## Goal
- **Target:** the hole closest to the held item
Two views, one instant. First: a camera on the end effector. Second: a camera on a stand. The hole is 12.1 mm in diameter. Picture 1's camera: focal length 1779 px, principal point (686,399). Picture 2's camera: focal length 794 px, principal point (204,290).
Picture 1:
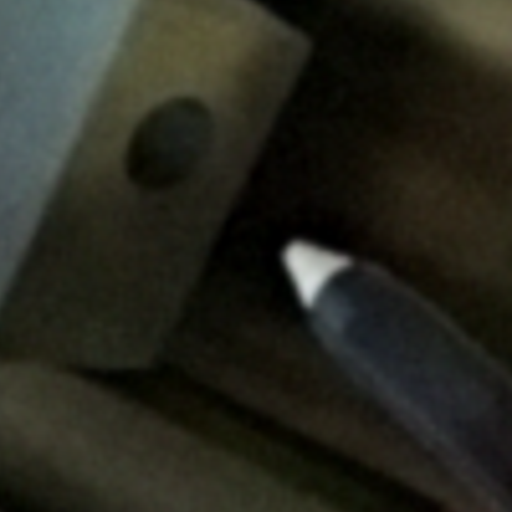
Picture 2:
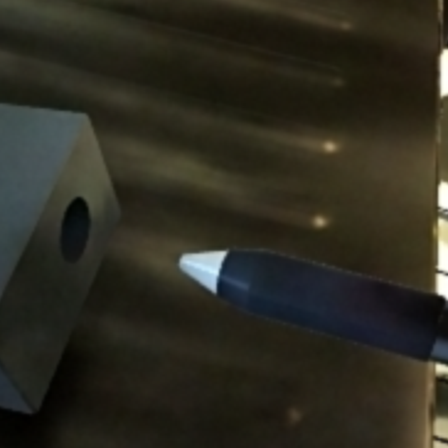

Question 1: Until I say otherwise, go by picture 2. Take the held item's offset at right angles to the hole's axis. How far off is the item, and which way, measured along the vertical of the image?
2.4 mm toward the bottom

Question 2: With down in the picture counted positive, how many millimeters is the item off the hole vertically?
2.4 mm

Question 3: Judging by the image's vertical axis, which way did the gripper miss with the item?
Down

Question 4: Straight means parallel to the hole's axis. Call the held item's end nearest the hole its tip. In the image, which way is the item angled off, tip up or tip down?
Tip up
